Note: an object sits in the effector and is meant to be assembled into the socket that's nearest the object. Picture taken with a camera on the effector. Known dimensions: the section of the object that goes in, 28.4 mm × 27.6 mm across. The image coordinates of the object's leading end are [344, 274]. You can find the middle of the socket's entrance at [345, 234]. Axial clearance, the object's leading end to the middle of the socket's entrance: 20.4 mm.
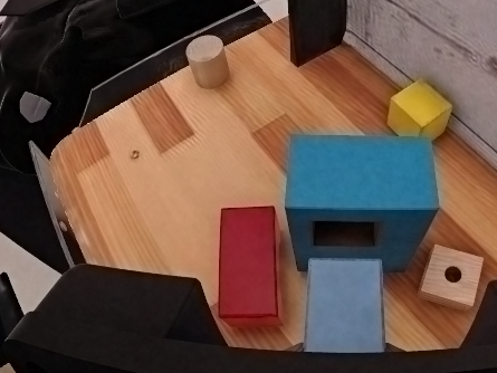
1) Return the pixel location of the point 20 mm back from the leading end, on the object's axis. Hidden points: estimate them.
[344, 319]
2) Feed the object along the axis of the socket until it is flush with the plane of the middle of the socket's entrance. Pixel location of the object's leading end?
[344, 228]
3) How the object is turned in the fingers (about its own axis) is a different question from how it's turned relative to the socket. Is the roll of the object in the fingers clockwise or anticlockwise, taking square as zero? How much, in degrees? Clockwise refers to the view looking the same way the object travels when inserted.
1.0 degrees clockwise
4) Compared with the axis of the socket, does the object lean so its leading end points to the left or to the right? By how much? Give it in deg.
0.4 degrees right
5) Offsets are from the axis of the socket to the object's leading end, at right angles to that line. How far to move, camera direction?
6.7 mm away from the camera.
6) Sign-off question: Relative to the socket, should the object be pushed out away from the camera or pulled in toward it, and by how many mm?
Out away from the camera, 6.7 mm
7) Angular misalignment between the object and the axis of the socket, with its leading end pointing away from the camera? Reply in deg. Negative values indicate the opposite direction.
+12.5
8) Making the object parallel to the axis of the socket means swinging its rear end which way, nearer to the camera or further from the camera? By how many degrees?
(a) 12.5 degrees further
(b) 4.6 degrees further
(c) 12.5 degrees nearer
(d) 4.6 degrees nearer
a
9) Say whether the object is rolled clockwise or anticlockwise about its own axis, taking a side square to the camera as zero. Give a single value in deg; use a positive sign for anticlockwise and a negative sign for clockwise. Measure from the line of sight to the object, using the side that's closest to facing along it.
-0.9
